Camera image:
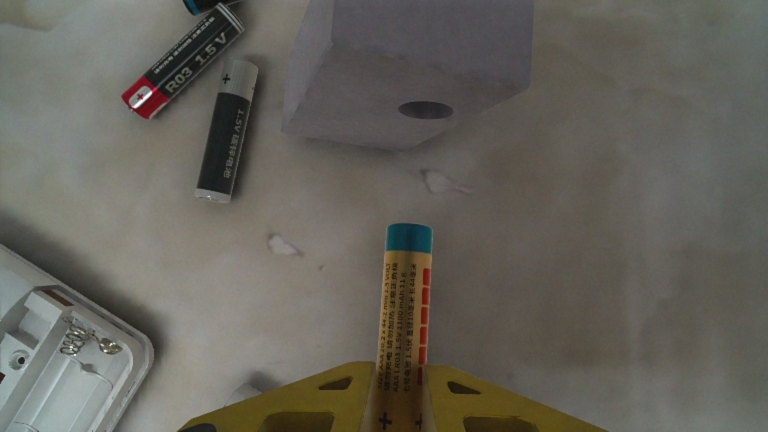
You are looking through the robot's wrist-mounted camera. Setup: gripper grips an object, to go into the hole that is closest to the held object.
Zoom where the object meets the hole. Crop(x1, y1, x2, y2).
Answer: crop(210, 0, 610, 400)
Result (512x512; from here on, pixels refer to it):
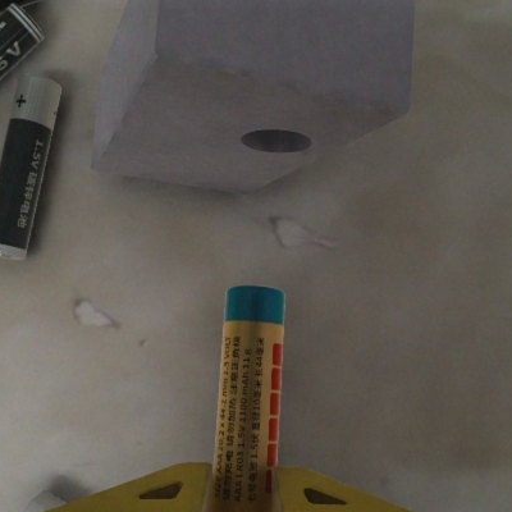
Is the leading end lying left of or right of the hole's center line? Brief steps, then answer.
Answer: Leading end at (255, 288), hole at (276, 141)
Gap along the axis ≈ 25.0 mm
Pushed straight in, it lands at (265, 144)
Its miss has a component of 10.0 px left
Scale that way ≈ 5.83 px/mm
Offset = 10.0 / 5.83 = 1.7 mm
Answer: left
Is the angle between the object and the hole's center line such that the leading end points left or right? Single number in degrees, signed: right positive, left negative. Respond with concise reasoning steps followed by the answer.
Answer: Leading end at (255, 288)
30 mm back along its center line: (244, 472)
If it were straight, that would be at (243, 468)
The difference has a component of 2.1 px right
At about 6.16 px/mm, that's 2.1 / 6.16 = 0.3 mm
Its rear end leans asin(0.3 / 30) = 1° that way, so its leading end points left
Answer: -1
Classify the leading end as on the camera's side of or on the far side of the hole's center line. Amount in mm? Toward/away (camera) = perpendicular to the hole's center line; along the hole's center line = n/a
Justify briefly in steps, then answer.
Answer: Leading end at (255, 288), hole at (276, 141)
Gap along the axis ≈ 25.0 mm
Pushed straight in, it lands at (265, 144)
Its miss has a component of 3.5 px away from the camera
Scale that way ≈ 1.86 px/mm
Offset = 3.5 / 1.86 = 1.9 mm
Answer: 1.9 mm to the far side
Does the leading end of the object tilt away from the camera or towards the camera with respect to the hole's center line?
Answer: away
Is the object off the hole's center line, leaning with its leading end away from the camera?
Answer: yes
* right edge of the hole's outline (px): (312, 143)
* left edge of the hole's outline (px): (240, 140)
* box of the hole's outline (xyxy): [240, 129, 311, 152]
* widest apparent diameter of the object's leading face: 60 px
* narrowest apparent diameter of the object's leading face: 10 px
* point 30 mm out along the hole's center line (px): (264, 318)
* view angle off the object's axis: 80°
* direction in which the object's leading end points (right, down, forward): [0.07, -0.98, 0.19]
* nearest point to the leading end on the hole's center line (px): (266, 288)
